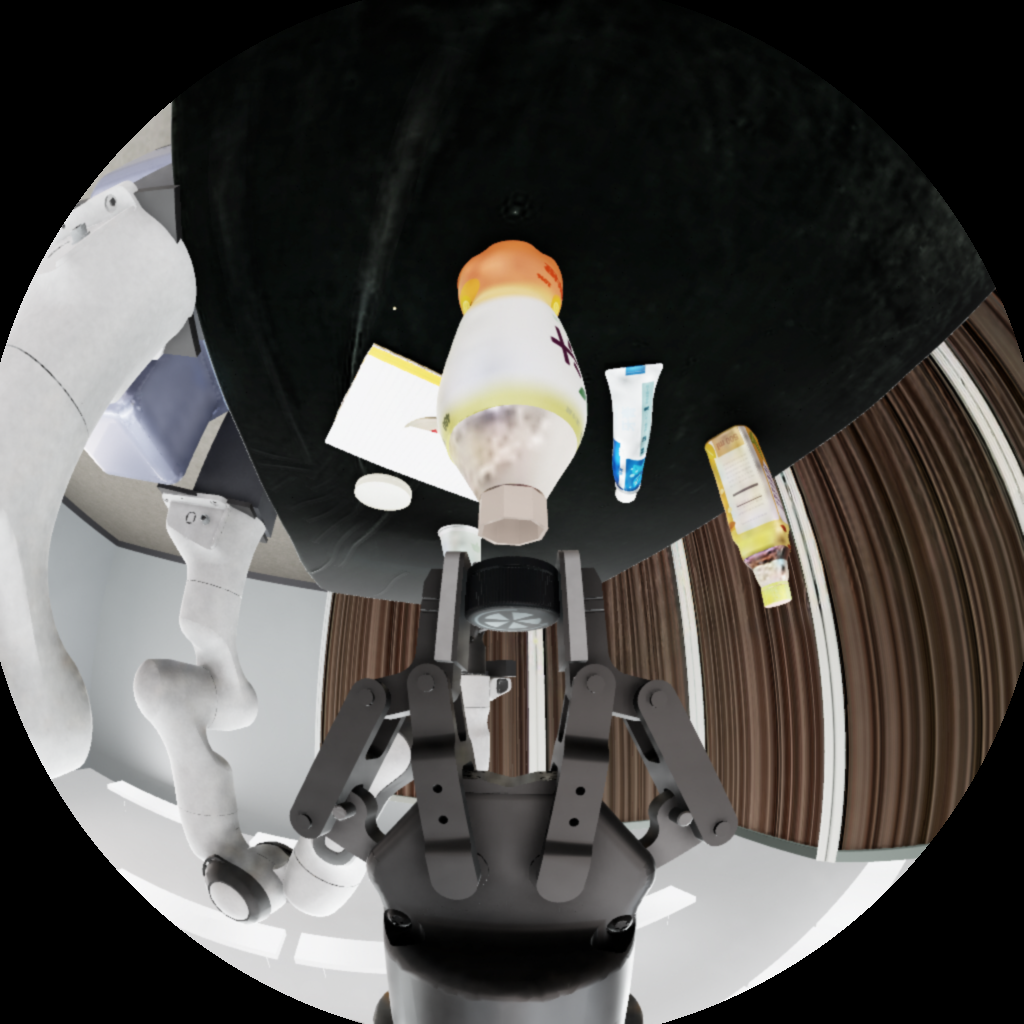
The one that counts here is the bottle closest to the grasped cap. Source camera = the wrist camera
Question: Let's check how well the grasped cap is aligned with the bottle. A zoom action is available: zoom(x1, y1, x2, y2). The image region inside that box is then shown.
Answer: zoom(410, 470, 610, 670)
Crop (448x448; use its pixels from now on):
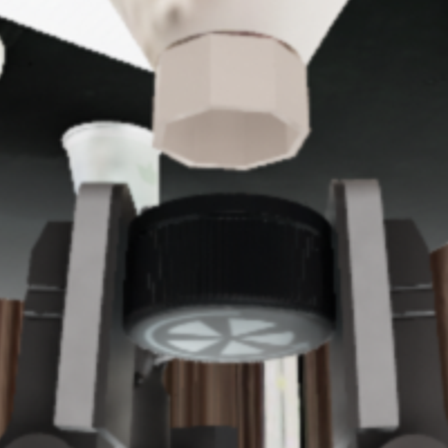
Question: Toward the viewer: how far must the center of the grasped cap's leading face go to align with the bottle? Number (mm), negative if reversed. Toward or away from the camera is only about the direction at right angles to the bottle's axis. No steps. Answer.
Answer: +0.2
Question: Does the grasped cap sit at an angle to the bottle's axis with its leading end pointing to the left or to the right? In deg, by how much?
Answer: 0 degrees
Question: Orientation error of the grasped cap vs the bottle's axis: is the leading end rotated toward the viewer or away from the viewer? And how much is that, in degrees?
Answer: 6 degrees away
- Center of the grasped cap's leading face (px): [229, 237]
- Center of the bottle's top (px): [229, 140]
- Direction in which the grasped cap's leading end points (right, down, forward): [0.00, -0.83, 0.55]
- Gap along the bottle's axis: 16.4 mm
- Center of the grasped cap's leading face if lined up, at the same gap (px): [230, 237]
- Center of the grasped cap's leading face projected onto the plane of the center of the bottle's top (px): [229, 140]
